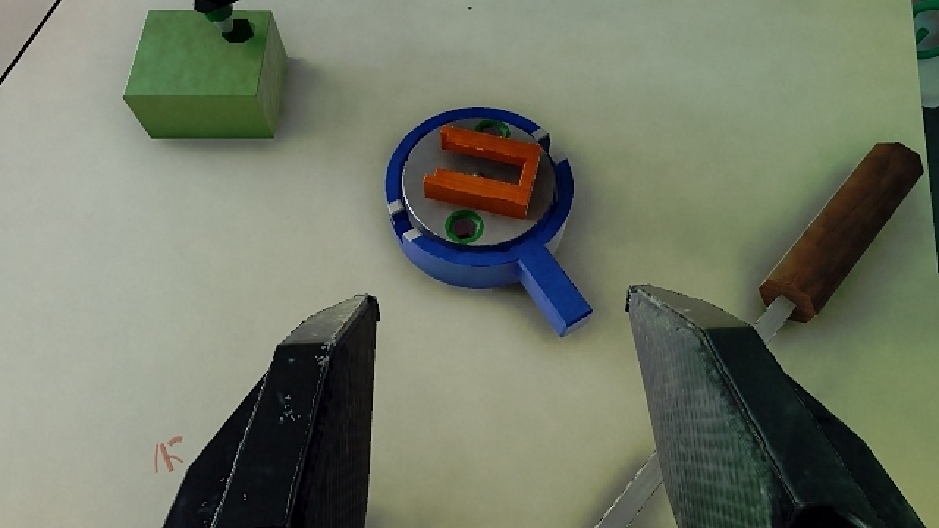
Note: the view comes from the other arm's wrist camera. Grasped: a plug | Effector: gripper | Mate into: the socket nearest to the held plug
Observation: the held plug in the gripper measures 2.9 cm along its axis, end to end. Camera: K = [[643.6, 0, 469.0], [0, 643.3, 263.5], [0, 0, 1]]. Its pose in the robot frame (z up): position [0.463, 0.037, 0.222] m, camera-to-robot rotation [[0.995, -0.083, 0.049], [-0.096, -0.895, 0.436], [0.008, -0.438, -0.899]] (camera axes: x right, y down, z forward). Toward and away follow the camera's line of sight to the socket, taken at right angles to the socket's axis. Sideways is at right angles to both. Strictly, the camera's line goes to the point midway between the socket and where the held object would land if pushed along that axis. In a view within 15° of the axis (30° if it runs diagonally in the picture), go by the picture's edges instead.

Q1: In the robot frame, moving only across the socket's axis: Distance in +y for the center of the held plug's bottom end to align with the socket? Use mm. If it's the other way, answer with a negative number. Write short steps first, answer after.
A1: Move right ≈ 3.8 mm, along [0.94, 0.34, 0.00]
Move away from the camera ≈ 0.6 mm, along [-0.34, 0.94, 0.00]
y: 3.8 × 0.34 + 0.6 × 0.94 = 1.9 mm
Final answer: 1.9
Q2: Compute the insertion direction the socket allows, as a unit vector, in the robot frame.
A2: [0.00, 0.00, -1.00]
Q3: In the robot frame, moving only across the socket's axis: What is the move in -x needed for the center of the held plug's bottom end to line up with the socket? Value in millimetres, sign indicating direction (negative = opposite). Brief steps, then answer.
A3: Move right ≈ 3.8 mm, along [0.94, 0.34, 0.00]
Move away from the camera ≈ 0.6 mm, along [-0.34, 0.94, 0.00]
x: 3.8 × 0.94 + 0.6 × -0.34 = 3.4 mm
Final answer: -3.4
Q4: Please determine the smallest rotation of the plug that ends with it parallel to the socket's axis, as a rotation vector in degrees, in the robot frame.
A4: [-1, 2, 0]
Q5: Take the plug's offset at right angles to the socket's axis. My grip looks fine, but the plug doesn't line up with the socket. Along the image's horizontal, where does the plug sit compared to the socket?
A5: To the left of it.
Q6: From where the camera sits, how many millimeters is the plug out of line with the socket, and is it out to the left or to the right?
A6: 3.8 mm, to the left
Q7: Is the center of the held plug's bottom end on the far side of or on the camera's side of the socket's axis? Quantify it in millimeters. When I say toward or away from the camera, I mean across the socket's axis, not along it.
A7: 0.6 mm to the camera's side
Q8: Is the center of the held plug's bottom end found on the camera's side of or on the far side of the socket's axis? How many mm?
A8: 0.6 mm to the camera's side
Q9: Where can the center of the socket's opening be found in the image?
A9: [238, 30]
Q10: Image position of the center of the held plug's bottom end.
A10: [227, 28]
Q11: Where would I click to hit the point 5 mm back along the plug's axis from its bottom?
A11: [222, 19]
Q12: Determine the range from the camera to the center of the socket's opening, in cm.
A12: 29.5 cm
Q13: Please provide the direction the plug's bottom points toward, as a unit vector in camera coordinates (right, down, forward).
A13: [0.03, 0.41, 0.91]
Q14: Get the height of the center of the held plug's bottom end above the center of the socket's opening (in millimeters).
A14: 3.0
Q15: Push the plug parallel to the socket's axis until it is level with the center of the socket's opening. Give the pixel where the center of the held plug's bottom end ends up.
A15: [230, 34]
